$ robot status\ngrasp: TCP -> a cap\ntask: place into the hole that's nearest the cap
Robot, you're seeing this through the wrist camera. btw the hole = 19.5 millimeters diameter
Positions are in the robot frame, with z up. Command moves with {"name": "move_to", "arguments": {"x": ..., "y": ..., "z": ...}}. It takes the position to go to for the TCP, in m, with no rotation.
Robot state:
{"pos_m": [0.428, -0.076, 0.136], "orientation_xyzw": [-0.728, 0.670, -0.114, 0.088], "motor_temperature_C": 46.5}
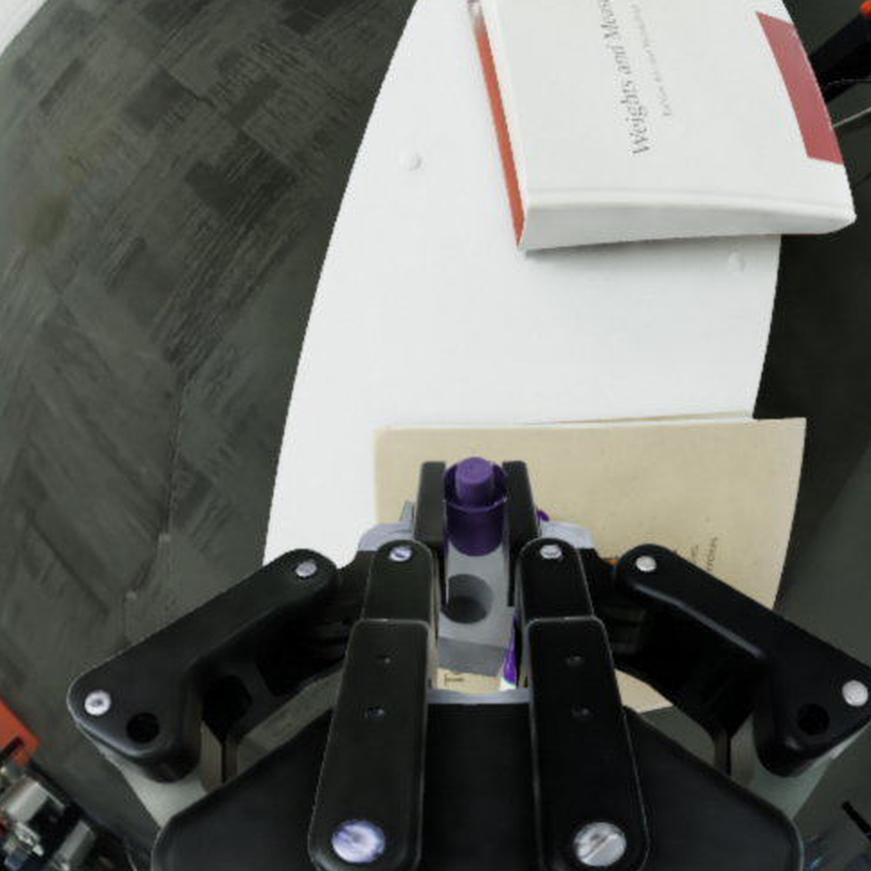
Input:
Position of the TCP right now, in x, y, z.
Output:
[0.428, -0.076, 0.136]
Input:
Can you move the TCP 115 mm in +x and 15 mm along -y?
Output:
{"name": "move_to", "arguments": {"x": 0.543, "y": -0.091, "z": 0.136}}
